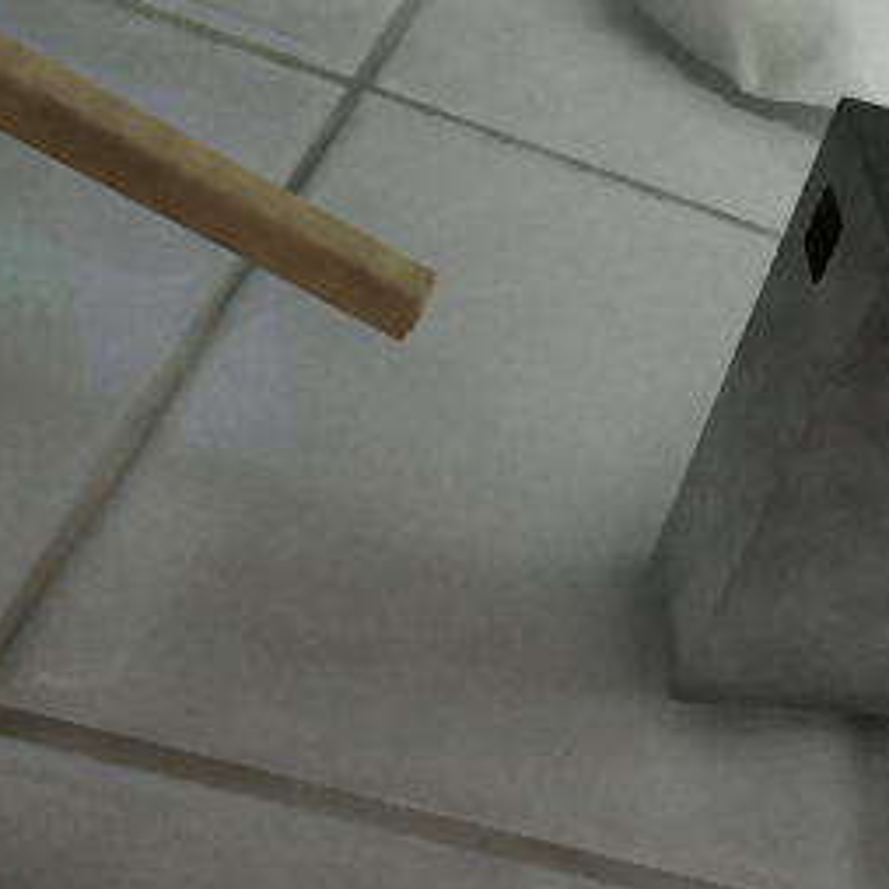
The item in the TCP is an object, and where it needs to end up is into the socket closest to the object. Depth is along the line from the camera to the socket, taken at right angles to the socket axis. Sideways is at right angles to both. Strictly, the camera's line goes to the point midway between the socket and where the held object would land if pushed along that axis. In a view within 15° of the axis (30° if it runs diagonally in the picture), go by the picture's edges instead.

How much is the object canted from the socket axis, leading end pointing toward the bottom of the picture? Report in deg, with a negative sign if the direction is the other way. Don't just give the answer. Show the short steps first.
Leading end at [420, 308]
20 mm back along its center line: [106, 139]
If it were straight, that would be at [75, 249]
The difference has a component of 115.3 px toward the top of the picture
At about 18.2 px/mm, that's 115.3 / 18.2 = 6.3 mm
Its rear end leans asin(6.3 / 20) = 18° that way, so its leading end points toward the bottom of the picture
Answer: 18
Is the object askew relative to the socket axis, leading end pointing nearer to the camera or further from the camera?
nearer
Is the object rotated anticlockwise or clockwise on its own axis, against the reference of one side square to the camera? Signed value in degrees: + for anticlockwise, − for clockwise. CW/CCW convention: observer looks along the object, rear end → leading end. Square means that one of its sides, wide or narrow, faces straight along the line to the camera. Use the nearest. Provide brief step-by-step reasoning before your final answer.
Across its leading end, its midline runs from [411, 332] to [430, 283]
Square to the camera, that would run from [408, 335] to [432, 281]
So it's rolled about 29° clockwise
Answer: -29
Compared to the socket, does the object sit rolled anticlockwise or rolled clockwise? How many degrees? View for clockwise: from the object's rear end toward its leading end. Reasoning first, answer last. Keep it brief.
Across its leading end, its midline runs from [411, 332] to [430, 283]
Matched to the socket, that would run from [412, 330] to [428, 285]
So it's rolled about 10° anticlockwise
Answer: 10° anticlockwise
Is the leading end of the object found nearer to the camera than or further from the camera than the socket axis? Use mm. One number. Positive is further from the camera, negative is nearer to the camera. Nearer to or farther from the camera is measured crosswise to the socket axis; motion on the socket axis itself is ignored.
-5.4
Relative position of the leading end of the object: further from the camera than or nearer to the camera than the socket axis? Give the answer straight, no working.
nearer
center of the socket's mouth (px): [822, 234]
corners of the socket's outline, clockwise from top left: [829, 177], [844, 227], [815, 289], [802, 240]
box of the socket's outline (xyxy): [802, 177, 844, 289]
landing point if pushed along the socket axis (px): [820, 377]
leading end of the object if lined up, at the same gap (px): [430, 148]
